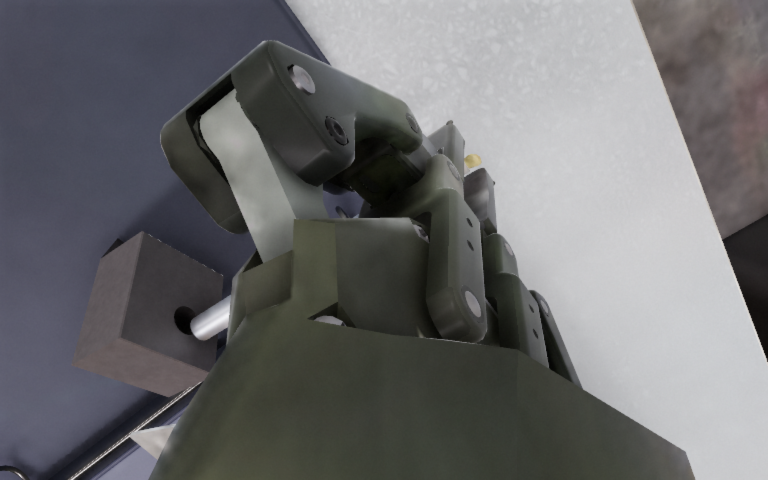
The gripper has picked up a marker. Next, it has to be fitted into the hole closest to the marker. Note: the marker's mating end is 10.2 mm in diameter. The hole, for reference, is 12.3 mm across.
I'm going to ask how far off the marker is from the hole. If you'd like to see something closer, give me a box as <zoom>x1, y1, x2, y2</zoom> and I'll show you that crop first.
<zoom>150, 280, 250, 380</zoom>
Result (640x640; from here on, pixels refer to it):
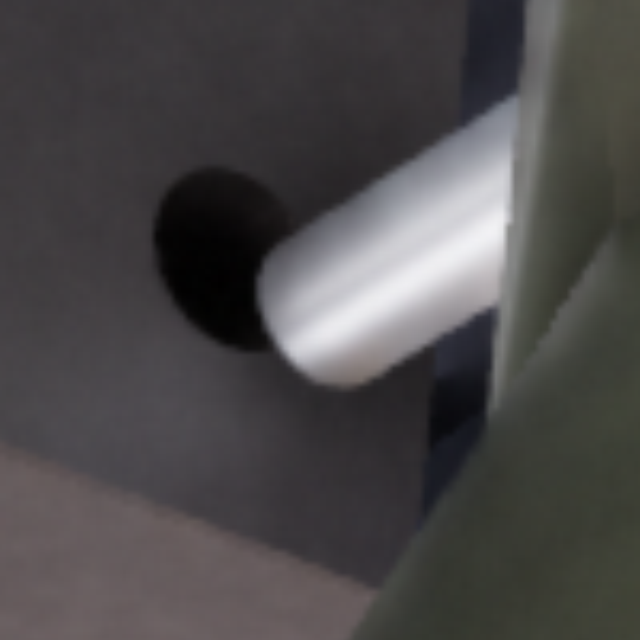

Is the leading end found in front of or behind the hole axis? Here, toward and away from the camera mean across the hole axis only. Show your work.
Leading end at (314, 318), hole at (236, 259)
Gap along the axis ≈ 2.2 mm
Pushed straight in, it lands at (290, 330)
Its miss has a component of 12.8 px away from the viewer
Scale that way ≈ 11.79 px/mm
Offset = 12.8 / 11.79 = 1.1 mm
Answer: Behind

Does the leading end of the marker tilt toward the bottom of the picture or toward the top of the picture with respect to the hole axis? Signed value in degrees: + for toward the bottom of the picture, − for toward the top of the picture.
3

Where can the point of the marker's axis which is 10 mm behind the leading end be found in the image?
(429, 246)

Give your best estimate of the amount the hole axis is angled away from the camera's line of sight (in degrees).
46

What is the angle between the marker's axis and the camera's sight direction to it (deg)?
52

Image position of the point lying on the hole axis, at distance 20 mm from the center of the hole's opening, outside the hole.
(458, 137)

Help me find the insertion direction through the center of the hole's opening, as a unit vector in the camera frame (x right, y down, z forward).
[-0.82, 0.43, 0.39]
